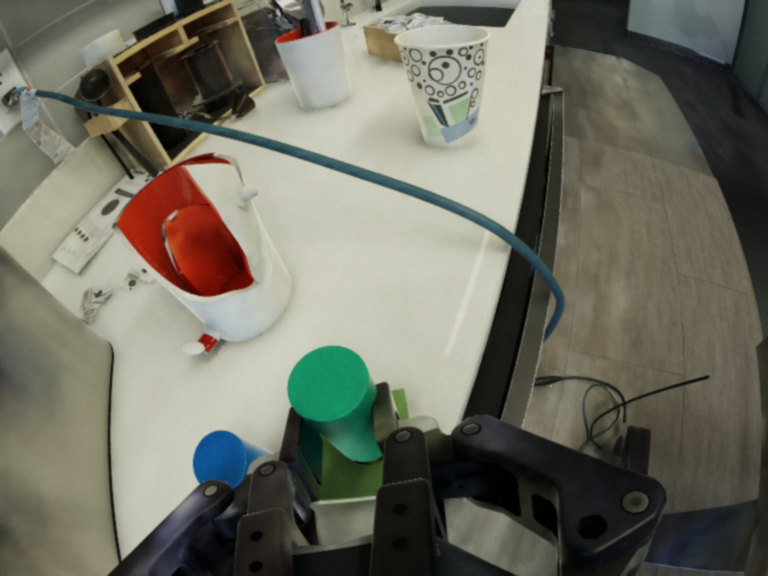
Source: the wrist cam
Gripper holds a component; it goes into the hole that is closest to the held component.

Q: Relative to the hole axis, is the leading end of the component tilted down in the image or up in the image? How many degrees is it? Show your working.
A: Leading end at [365, 433]
50 mm back along its center line: [335, 393]
If it were straight, that would be at [335, 402]
The difference has a component of 9.0 px up in the image
At about 2.56 px/mm, that's 9.0 / 2.56 = 3.5 mm
Its back end leans asin(3.5 / 50) = 4° that way, so its leading end points down in the image
So: down, 4°
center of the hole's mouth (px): [367, 435]
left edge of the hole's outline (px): [338, 435]
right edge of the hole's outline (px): [398, 434]
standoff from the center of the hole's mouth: 6.0 mm
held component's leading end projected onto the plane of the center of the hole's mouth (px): [367, 435]
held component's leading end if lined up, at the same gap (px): [365, 432]
